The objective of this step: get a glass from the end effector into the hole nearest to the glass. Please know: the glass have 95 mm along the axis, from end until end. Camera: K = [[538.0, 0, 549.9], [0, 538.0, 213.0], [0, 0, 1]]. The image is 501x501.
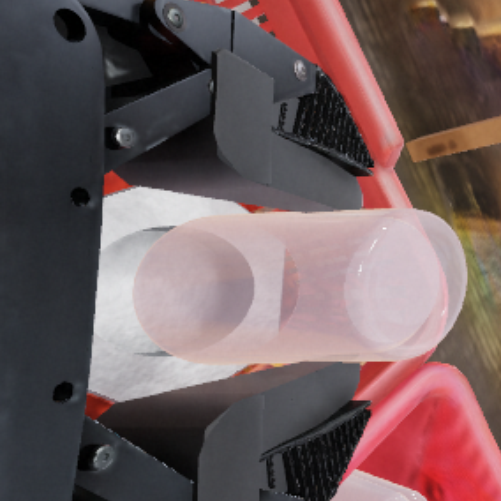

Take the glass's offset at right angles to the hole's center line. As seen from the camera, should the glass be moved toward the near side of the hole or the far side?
far
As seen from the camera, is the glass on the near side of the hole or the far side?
near
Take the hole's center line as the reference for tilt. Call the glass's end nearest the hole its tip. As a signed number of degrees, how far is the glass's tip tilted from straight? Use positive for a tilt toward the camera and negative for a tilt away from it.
+10°
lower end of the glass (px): (227, 287)
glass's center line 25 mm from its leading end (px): (271, 287)
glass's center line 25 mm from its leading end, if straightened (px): (260, 286)
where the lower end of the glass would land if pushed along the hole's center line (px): (168, 289)
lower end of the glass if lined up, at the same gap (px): (236, 288)
